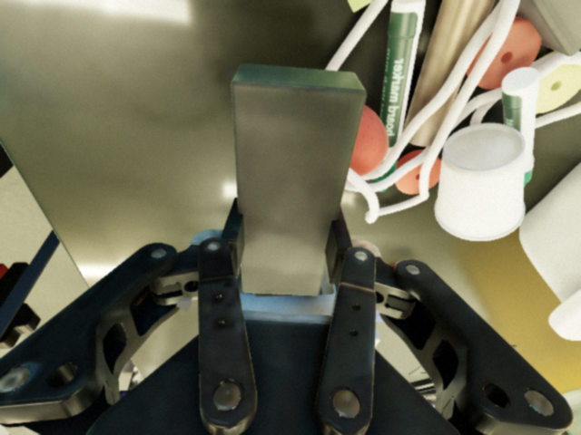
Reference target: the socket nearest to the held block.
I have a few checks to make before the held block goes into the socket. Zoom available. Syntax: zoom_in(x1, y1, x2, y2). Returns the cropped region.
zoom_in(100, 30, 420, 350)
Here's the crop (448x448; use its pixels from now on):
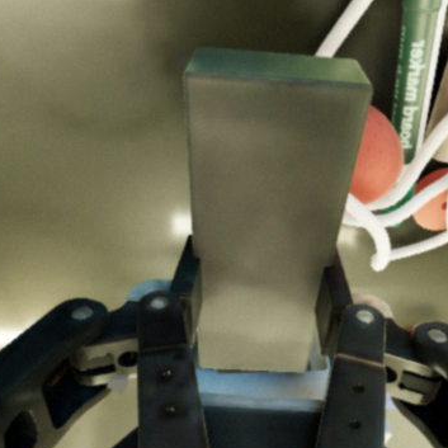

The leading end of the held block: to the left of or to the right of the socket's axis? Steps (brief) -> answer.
Leading end at (253, 347), socket at (270, 344)
Gap along the axis ≈ 1.3 mm
Pushed straight in, it lands at (253, 349)
Its miss has a component of 16.1 px to the left
Scale that way ≈ 2.15 px/mm
Offset = 16.1 / 2.15 = 7.5 mm
=> Left

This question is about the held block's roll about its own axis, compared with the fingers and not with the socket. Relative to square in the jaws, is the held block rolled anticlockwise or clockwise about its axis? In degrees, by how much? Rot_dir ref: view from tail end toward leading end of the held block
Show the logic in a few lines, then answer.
Across its leading end, its midline runs from (202, 345) to (304, 350)
Square in the fingers, that would run from (202, 344) to (304, 350)
So it's rolled about 1° anticlockwise
=> Anticlockwise, 1°

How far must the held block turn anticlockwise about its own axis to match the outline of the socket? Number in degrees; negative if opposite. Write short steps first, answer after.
Across its leading end, its midline runs from (202, 345) to (304, 350)
Matched to the socket, that would run from (202, 348) to (303, 346)
So it's rolled about 5° clockwise
=> 5

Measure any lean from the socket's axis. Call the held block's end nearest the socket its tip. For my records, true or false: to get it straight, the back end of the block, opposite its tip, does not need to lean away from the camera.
True

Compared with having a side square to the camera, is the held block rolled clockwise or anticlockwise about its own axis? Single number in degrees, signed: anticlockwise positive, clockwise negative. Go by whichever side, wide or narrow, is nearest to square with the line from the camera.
3

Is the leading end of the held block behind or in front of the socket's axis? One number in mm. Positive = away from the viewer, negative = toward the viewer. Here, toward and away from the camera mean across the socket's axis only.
-3.7

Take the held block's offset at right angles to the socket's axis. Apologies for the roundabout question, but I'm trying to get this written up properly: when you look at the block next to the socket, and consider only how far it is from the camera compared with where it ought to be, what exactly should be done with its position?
Move it farther from the camera
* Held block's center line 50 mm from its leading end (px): (260, 265)
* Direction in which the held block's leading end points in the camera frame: [-0.08, 0.76, 0.65]
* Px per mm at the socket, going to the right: 2.1
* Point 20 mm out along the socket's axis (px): (274, 318)
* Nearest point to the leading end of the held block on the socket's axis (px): (270, 342)
